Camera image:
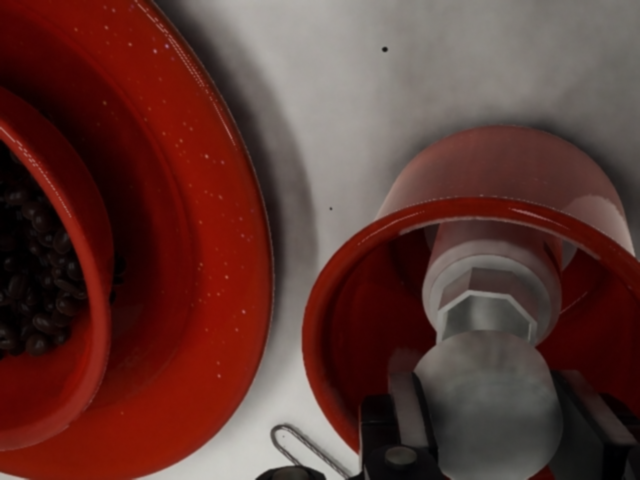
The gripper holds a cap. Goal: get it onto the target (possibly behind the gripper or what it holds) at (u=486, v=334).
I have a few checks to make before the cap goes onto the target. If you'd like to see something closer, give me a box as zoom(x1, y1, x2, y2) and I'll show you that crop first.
zoom(300, 190, 590, 480)
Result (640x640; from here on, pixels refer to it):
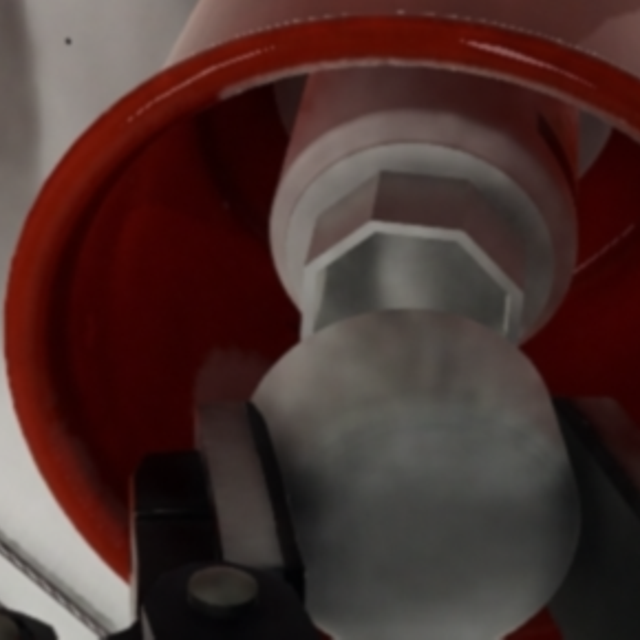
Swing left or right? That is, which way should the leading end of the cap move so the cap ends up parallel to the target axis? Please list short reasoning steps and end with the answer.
Leading end at [396, 445]
10 mm back along its center line: [415, 505]
If it were straight, that would be at [387, 509]
The difference has a component of 27.0 px right
At about 10.69 px/mm, that's 27.0 / 10.69 = 2.5 mm
Its tail end leans asin(2.5 / 10) = 14° that way, so its leading end points left
=> Right
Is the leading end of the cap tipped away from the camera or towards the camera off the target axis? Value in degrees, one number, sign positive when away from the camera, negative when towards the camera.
4
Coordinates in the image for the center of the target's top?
[410, 318]
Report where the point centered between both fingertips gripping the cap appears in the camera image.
[392, 489]
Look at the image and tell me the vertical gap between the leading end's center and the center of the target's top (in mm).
24.3 mm
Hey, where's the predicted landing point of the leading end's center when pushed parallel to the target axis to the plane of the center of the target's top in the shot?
[414, 316]
